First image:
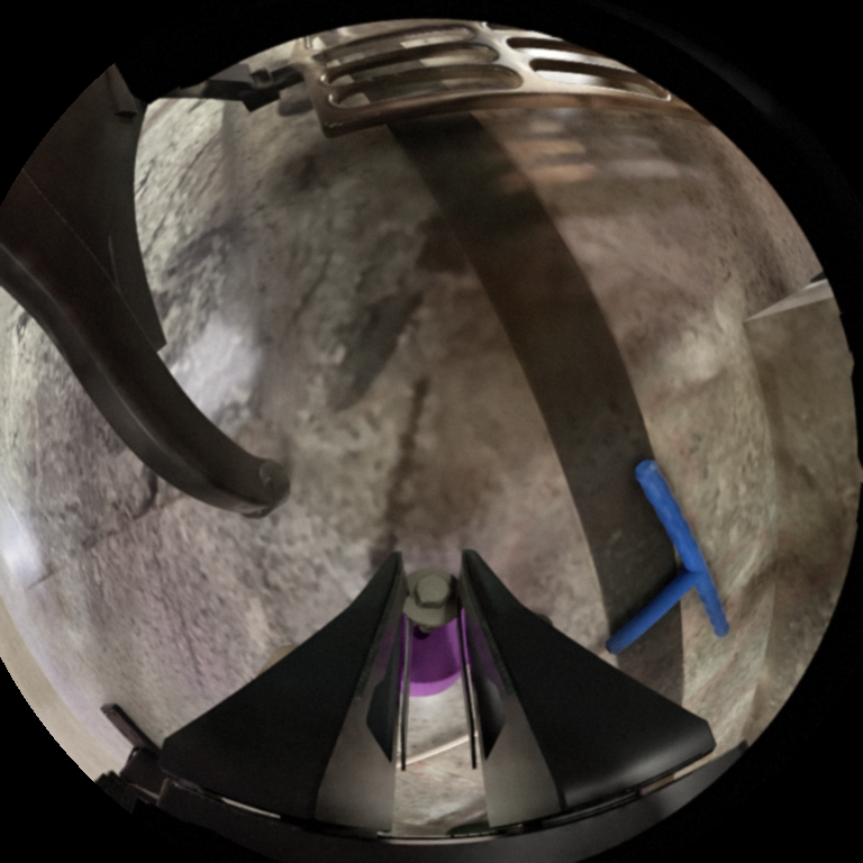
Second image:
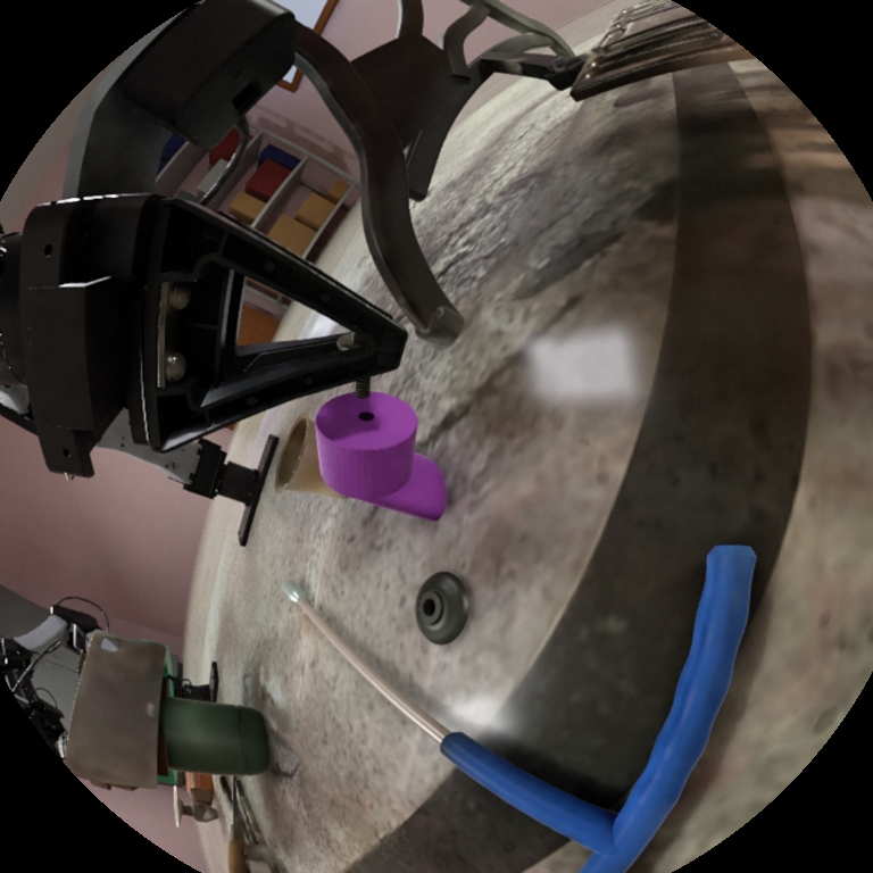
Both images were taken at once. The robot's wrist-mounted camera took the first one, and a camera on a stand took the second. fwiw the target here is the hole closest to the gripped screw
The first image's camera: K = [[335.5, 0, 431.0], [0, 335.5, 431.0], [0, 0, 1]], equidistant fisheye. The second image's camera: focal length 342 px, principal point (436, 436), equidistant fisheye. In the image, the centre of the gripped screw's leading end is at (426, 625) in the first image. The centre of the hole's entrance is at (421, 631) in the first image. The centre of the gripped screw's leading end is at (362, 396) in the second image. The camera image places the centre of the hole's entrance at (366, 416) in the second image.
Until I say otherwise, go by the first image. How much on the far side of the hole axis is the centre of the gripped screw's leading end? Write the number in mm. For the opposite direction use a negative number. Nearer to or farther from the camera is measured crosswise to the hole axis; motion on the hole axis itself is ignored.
-1.8

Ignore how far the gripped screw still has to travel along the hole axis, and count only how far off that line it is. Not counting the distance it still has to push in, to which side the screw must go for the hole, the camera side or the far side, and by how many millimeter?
To the far side, 1.8 mm.
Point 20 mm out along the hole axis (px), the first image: (423, 609)
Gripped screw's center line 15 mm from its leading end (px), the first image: (429, 606)
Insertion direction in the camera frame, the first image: [-0.07, 0.83, 0.56]
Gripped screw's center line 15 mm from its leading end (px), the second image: (364, 360)
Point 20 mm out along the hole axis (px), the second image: (367, 371)
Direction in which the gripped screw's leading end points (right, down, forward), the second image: [-0.15, 0.80, 0.59]
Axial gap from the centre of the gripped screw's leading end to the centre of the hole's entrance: 10.3 mm
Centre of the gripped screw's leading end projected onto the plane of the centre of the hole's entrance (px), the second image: (362, 418)
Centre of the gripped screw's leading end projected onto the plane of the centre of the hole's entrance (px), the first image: (425, 636)

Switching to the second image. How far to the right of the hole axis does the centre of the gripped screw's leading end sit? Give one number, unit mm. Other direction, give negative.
-1.7

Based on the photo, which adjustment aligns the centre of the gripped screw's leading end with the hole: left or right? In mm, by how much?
1.7 mm right
